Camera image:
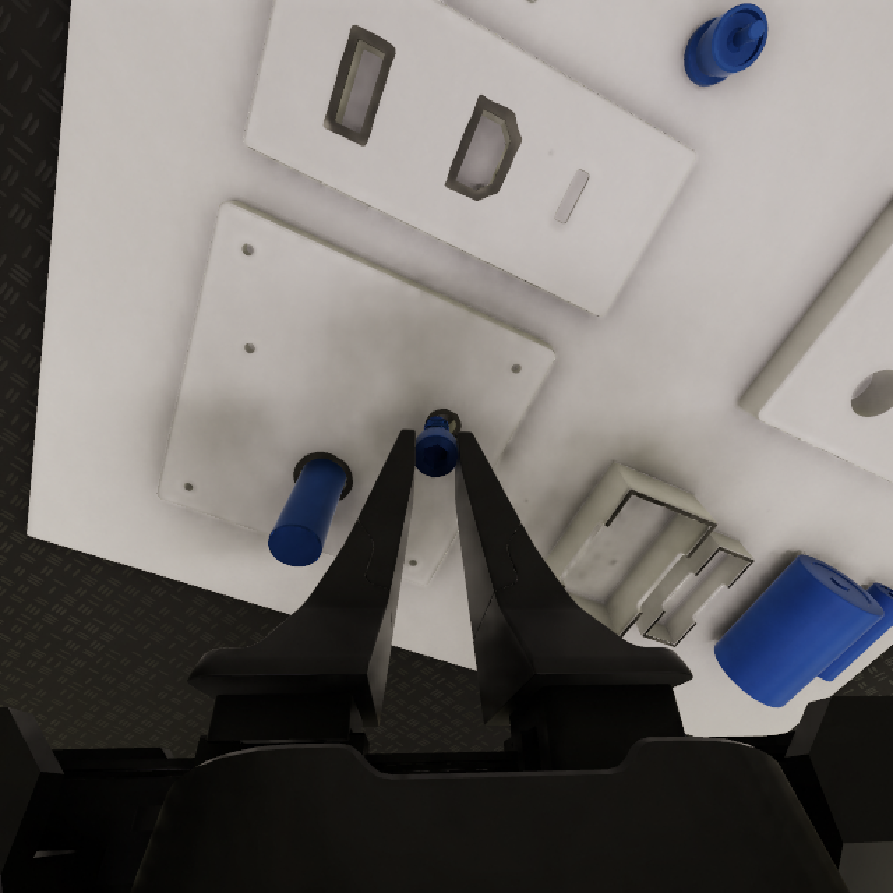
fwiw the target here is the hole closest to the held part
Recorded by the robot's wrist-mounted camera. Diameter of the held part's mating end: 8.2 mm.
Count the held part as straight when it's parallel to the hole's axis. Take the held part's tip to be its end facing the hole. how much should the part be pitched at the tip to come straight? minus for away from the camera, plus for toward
+8°
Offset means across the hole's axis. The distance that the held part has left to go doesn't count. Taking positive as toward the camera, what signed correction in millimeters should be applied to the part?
-2.9 mm
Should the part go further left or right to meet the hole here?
right
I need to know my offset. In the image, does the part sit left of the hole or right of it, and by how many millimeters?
Left of it, 2.3 mm
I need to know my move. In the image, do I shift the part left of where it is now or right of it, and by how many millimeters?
Right of it, 2.3 mm
